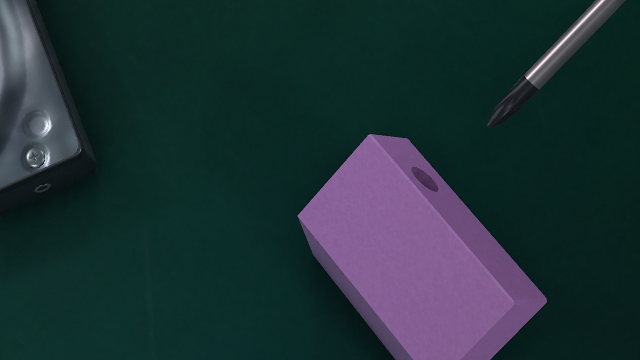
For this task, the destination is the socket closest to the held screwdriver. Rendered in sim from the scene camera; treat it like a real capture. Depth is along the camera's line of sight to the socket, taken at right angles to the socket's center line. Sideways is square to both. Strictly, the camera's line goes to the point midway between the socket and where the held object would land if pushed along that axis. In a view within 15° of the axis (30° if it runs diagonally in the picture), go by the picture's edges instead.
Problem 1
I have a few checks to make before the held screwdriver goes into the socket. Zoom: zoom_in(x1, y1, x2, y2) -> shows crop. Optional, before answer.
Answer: zoom_in(360, 50, 570, 260)
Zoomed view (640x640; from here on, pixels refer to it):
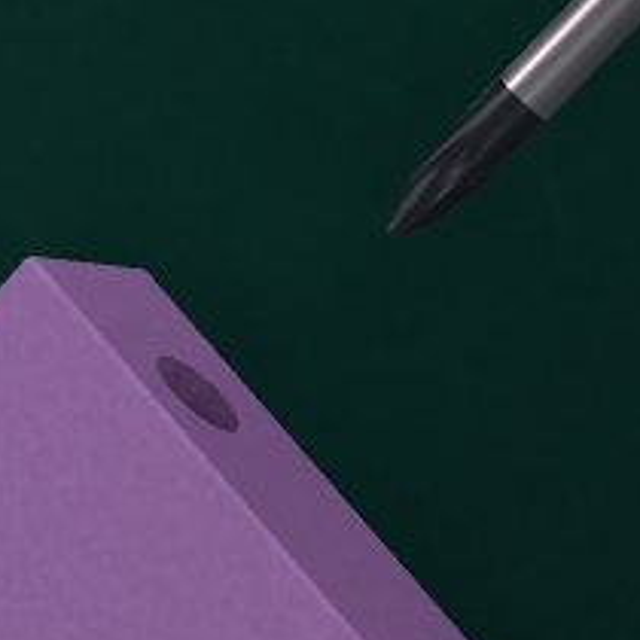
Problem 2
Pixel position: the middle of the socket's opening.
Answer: (198, 393)
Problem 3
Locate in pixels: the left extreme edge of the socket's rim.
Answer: (157, 357)
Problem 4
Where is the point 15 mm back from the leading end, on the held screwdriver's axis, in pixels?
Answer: (533, 89)
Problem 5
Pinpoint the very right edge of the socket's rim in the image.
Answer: (238, 430)
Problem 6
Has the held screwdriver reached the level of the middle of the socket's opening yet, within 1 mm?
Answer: no
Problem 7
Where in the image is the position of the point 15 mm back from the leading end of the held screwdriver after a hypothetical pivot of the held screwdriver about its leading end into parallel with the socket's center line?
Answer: (525, 87)
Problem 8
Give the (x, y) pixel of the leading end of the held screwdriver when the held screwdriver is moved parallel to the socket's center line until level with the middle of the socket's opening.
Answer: (214, 427)
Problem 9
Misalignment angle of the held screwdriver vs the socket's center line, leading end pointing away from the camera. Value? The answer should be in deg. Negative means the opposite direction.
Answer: -7
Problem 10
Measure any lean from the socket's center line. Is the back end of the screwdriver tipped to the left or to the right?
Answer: right
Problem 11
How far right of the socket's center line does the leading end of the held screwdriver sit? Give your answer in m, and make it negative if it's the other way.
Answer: 0.0027
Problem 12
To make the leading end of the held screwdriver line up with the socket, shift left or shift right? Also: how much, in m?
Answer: left, 0.0027 m
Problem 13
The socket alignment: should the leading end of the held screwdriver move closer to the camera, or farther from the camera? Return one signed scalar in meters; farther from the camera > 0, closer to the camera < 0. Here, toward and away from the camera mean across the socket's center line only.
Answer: 0.0034
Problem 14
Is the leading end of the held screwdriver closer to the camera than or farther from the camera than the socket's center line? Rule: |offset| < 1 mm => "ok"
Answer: closer
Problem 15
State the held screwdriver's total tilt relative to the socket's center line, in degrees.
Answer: 7°
